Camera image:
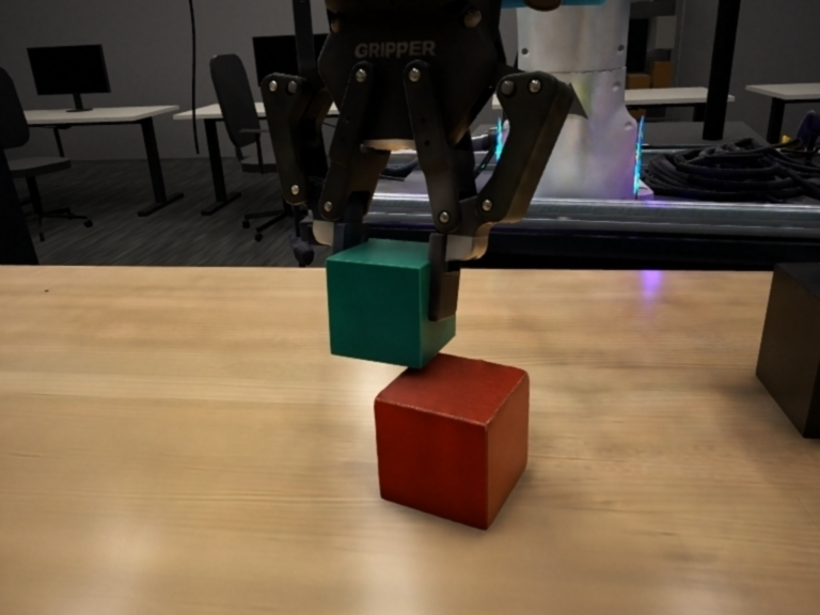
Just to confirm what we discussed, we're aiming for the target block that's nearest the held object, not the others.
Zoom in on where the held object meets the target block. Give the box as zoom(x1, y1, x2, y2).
zoom(220, 140, 590, 510)
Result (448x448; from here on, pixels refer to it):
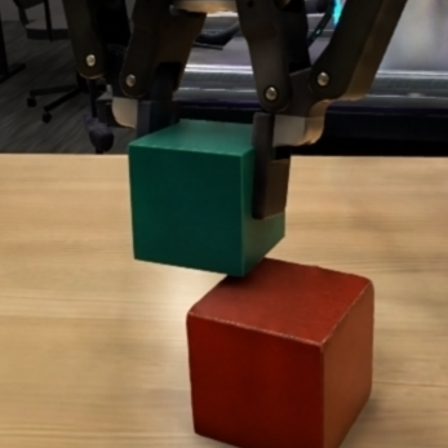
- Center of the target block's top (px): (282, 293)
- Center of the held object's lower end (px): (211, 248)
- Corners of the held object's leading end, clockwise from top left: (131, 261), (184, 222), (286, 236), (244, 279)
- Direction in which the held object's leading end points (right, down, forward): [0.01, 0.95, 0.31]
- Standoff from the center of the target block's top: 3 mm
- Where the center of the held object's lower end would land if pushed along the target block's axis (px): (212, 255)
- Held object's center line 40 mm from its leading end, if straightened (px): (206, 149)
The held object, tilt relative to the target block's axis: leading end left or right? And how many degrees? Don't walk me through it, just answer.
Left, 2°
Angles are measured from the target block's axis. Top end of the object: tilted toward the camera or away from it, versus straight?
Away
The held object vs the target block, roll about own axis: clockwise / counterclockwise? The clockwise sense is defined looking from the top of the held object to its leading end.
Counterclockwise
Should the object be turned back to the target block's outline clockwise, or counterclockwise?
clockwise
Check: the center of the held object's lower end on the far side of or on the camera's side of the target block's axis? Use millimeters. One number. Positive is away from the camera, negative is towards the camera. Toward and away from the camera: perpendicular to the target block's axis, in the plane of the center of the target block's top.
32
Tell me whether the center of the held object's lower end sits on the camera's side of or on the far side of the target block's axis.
Far side
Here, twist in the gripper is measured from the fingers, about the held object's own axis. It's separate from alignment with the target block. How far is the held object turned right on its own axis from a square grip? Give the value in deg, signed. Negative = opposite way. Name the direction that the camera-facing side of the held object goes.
5
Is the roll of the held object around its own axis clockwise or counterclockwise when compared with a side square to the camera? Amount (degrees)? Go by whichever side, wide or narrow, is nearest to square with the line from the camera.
Clockwise, 24°
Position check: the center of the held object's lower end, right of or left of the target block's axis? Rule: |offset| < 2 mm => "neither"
Left
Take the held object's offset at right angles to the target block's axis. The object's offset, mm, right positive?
-25 mm
